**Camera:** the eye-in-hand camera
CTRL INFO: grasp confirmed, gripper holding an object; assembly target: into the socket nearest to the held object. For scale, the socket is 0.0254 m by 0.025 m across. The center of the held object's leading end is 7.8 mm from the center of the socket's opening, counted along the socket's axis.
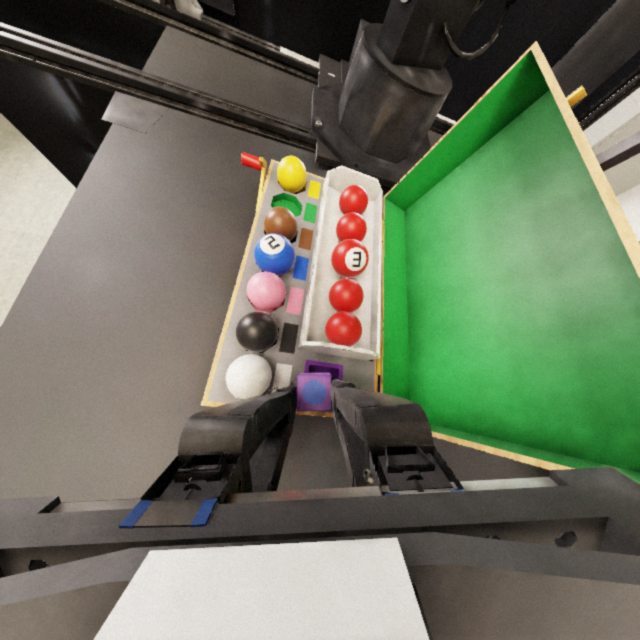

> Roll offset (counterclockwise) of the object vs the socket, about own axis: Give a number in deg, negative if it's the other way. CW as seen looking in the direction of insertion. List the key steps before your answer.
Across its leading end, its midline runs from (300, 388) to (330, 388)
Matched to the socket, that would run from (300, 385) to (330, 390)
So it's rolled about 9° counterclockwise
Answer: 9
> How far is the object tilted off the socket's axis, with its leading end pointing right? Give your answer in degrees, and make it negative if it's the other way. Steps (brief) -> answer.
Leading end at (315, 388)
20 mm back along its center line: (314, 392)
If it were straight, that would be at (322, 389)
The difference has a component of 8.1 px left
At about 1.52 px/mm, that's 8.1 / 1.52 = 5.3 mm
Its back end leans asin(5.3 / 20) = 15° that way, so its leading end points right
Answer: 15
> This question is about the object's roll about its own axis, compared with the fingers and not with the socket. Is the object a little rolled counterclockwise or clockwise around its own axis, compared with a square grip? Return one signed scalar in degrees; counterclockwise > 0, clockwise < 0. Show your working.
Across its leading end, its midline runs from (300, 388) to (330, 388)
Square in the fingers, that would run from (300, 388) to (330, 387)
So it's rolled about 2° clockwise
Answer: -2
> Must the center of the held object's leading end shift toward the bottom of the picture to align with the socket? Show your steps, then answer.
Leading end at (315, 388), socket at (322, 382)
Gap along the axis ≈ 7.8 mm
Pushed straight in, it lands at (313, 387)
Its miss has a component of 4.9 px toward the bottom of the picture
Scale that way ≈ 1.35 px/mm
Offset = 4.9 / 1.35 = 3.6 mm
Answer: no
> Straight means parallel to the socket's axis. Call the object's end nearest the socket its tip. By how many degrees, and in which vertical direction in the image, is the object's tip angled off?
5° up
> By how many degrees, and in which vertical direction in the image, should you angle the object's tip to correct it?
5° down
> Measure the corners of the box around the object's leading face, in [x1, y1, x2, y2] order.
[300, 372, 330, 404]
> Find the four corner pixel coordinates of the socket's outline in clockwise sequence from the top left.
(309, 364), (339, 369), (336, 401), (304, 397)
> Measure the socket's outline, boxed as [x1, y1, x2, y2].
[304, 364, 339, 401]
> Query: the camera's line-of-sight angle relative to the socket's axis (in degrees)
16°
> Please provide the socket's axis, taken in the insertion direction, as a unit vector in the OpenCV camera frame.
[-0.26, 0.28, 0.92]
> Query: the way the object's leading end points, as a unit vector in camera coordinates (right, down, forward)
[0.01, 0.22, 0.98]
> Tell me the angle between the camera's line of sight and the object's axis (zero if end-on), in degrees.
7°
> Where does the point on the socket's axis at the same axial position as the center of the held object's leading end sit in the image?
(325, 383)
